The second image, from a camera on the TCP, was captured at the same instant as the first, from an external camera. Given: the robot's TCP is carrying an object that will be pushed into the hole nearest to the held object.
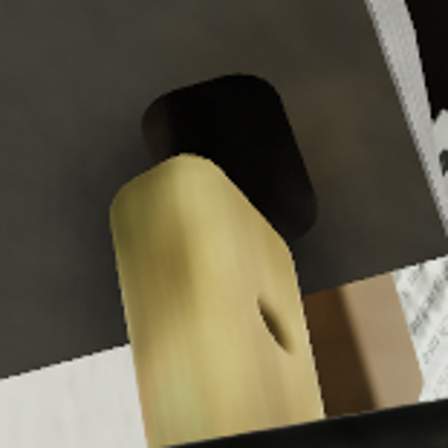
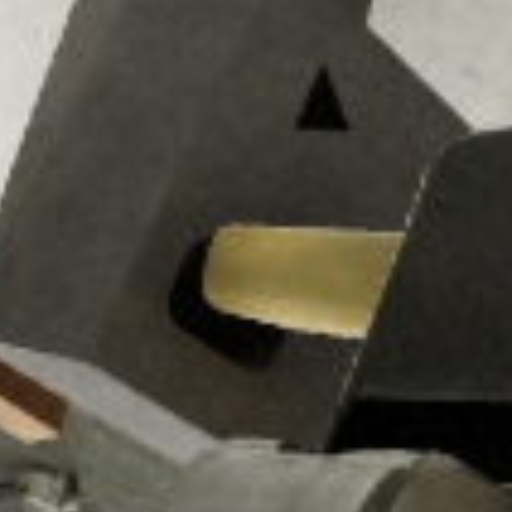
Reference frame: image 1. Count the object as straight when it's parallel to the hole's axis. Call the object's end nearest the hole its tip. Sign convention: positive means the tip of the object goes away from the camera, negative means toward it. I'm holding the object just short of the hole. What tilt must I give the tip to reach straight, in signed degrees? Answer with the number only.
3
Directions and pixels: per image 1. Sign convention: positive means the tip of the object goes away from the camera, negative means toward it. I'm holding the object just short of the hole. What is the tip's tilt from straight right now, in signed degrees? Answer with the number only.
-3
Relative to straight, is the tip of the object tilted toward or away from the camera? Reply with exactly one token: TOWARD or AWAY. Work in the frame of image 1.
TOWARD
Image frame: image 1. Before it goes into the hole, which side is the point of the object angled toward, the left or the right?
It's angled toward the left.
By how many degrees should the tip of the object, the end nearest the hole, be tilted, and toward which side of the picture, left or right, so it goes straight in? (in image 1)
2° to the right
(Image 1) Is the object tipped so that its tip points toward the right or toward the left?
Its tip points toward the left.
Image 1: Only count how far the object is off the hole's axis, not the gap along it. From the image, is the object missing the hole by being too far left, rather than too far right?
Yes
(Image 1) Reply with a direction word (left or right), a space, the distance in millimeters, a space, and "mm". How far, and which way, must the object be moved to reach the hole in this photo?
right 2.5 mm
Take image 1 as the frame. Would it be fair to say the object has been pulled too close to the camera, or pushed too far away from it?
pushed
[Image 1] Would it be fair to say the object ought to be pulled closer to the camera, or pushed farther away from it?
pulled
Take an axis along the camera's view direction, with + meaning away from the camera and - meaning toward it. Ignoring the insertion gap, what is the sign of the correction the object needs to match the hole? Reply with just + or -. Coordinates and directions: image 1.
-
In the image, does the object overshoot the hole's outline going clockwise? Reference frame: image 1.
No.
